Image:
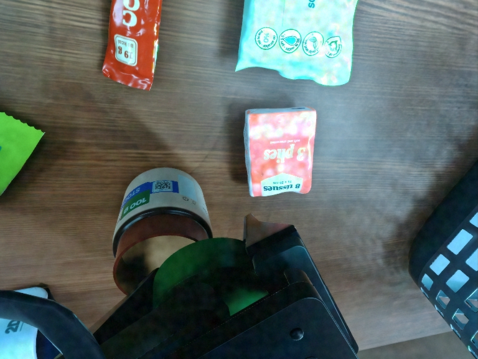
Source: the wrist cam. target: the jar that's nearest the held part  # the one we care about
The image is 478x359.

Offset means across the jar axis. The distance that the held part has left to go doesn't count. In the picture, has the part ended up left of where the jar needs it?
No
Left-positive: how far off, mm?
-26.8 mm
